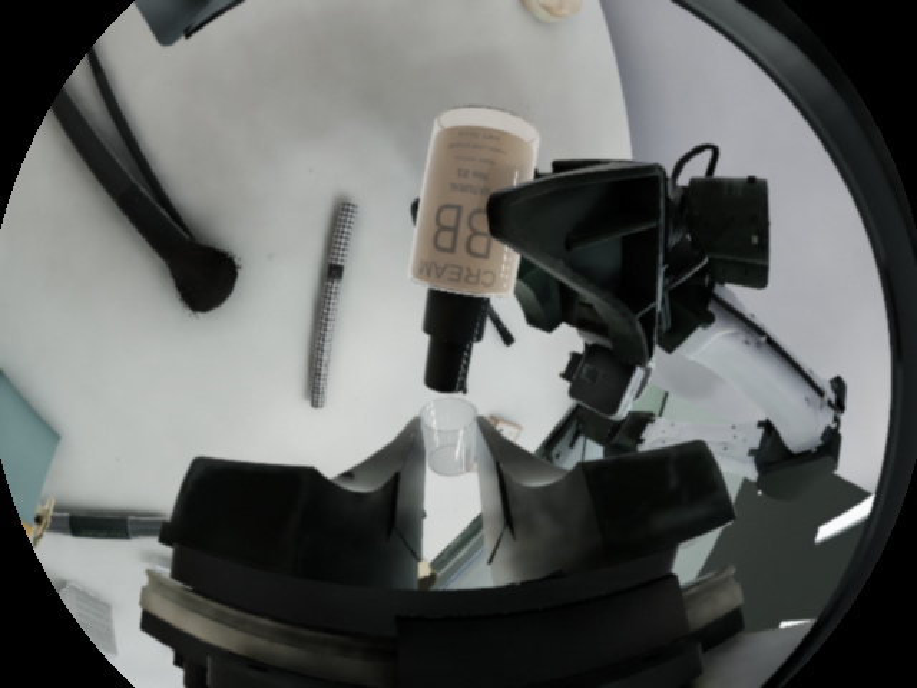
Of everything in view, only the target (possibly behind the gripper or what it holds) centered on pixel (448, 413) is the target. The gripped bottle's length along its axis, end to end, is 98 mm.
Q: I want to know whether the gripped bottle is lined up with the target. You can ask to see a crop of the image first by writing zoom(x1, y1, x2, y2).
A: zoom(290, 230, 540, 480)
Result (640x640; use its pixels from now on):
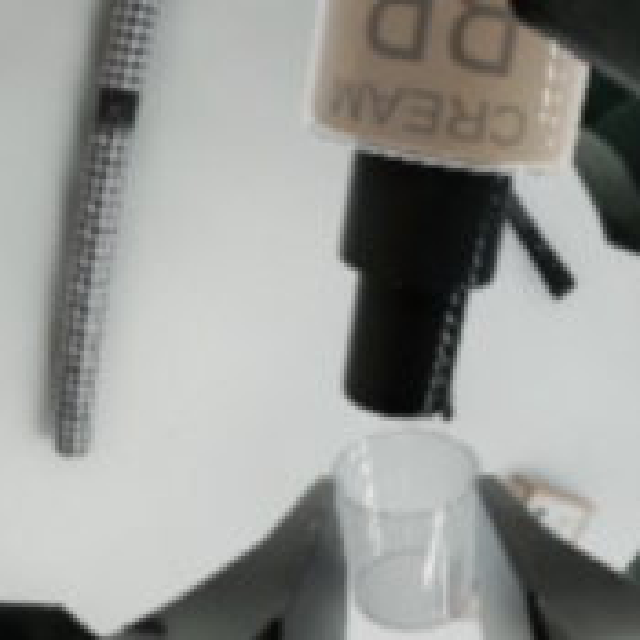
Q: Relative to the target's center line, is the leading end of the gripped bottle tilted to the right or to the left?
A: left
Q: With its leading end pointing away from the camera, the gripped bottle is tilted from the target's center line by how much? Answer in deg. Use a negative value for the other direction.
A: -7.8
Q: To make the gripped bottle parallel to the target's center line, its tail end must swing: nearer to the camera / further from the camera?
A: nearer
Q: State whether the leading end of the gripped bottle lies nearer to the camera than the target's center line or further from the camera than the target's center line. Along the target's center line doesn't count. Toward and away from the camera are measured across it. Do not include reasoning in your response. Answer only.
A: further
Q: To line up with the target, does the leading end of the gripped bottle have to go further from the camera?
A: no
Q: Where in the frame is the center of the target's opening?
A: (405, 469)
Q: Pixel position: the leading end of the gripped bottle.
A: (394, 399)
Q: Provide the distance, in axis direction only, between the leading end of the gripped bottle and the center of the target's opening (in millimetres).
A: 11.0 mm
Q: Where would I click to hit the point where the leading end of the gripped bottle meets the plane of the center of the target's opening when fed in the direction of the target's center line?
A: (397, 458)
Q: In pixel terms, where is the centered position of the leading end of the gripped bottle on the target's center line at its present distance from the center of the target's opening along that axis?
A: (403, 409)
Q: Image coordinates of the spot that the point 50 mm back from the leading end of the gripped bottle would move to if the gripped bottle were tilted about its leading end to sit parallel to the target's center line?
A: (378, 59)
